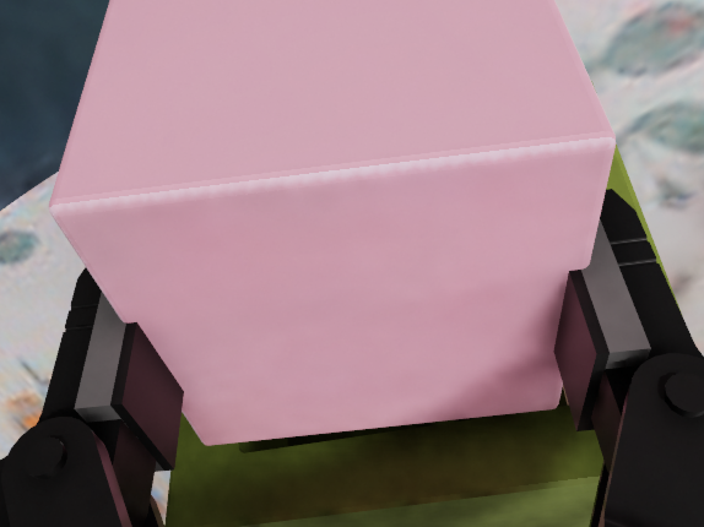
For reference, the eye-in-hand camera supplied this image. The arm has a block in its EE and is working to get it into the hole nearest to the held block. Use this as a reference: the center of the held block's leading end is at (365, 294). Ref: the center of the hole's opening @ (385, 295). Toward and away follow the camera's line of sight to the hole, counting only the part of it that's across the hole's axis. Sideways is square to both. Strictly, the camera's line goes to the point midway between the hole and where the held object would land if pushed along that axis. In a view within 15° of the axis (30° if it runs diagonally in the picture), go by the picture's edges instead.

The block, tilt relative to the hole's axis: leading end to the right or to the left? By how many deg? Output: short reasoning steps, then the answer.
Leading end at (365, 294)
50 mm back along its center line: (329, 124)
If it were straight, that would be at (284, 143)
The difference has a component of 48.7 px to the right
At about 6.07 px/mm, that's 48.7 / 6.07 = 8.0 mm
Its back end leans asin(8.0 / 50) = 9° that way, so its leading end points to the left
Answer: 9° left
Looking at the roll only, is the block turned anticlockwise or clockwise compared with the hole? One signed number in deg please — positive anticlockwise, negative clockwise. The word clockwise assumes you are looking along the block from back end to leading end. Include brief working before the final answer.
Across its leading end, its midline runs from (213, 313) to (523, 275)
Matched to the hole, that would run from (214, 311) to (524, 278)
So it's rolled about 1° anticlockwise
Answer: 1
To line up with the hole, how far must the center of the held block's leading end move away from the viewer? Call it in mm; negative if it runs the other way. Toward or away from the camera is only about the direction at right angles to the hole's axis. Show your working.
Leading end at (365, 294), hole at (385, 295)
Gap along the axis ≈ 8.1 mm
Pushed straight in, it lands at (374, 312)
Its miss has a component of 10.2 px toward the viewer
Scale that way ≈ 3.68 px/mm
Offset = 10.2 / 3.68 = 2.8 mm
Answer: 2.8
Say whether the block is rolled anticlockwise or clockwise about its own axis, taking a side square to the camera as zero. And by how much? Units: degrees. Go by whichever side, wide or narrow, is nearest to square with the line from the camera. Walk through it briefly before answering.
Across its leading end, its midline runs from (213, 313) to (523, 275)
Square to the camera, that would run from (213, 326) to (519, 263)
So it's rolled about 6° clockwise
Answer: 6° clockwise
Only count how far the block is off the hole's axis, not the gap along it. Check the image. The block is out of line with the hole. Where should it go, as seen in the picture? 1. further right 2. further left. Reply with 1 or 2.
1
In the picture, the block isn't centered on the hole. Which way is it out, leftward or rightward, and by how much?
Leftward, 3.9 mm
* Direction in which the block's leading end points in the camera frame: [0.15, 0.63, 0.76]
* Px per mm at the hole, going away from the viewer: 3.6
